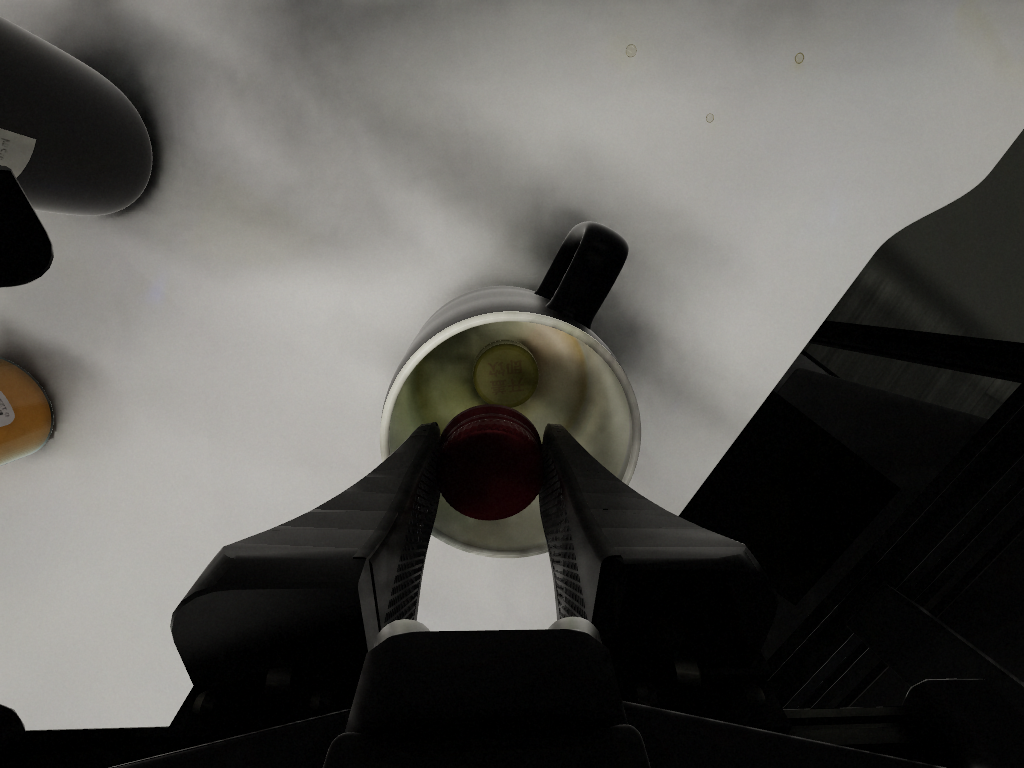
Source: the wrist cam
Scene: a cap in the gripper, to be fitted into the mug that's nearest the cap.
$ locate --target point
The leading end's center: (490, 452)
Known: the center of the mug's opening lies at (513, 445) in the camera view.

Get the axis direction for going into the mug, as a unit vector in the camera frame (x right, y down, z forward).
[-0.06, -0.24, 0.97]
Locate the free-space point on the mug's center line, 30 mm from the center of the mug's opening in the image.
(521, 493)
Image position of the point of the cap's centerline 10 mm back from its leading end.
(490, 470)
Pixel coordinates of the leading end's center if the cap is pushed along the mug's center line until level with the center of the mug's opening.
(490, 445)
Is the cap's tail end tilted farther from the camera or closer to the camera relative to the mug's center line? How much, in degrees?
Farther, 5°
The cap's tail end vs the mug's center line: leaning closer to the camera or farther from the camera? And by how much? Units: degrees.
Farther, 5°
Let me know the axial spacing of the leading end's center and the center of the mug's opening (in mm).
5.1 mm
